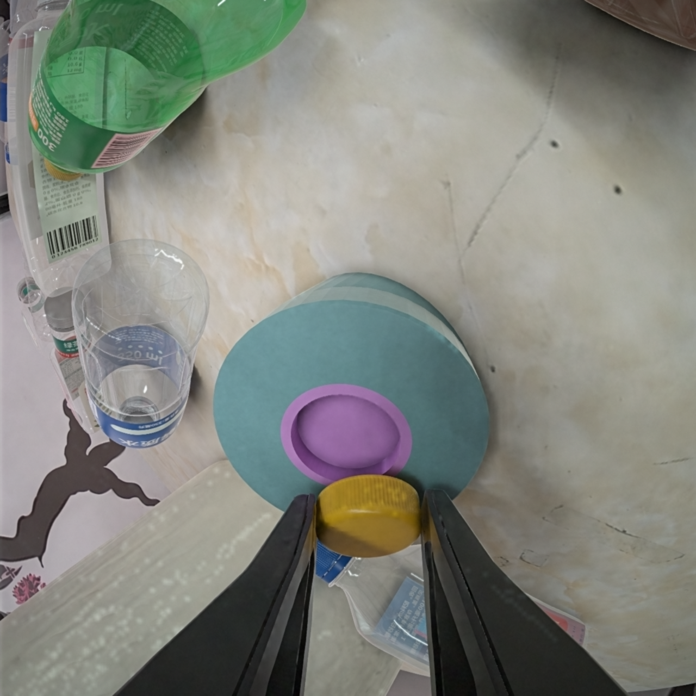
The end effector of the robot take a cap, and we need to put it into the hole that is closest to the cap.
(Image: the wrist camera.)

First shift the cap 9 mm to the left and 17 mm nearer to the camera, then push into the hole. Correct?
No. Tilt the cap's tail end 8° to the left and 8° nearer to the camera, pivoting on its leading end. Then make that move, and push it straight in.
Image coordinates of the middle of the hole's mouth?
(344, 442)
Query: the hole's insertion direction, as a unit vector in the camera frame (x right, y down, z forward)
[0.13, -0.37, 0.92]
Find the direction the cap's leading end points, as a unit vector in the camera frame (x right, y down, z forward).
[0.00, -0.51, 0.86]
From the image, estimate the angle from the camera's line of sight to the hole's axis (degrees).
38°
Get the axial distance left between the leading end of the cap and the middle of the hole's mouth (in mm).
6 mm
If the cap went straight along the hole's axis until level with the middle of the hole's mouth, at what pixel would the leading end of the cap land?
(369, 490)
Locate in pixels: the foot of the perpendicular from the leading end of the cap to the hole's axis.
(341, 456)
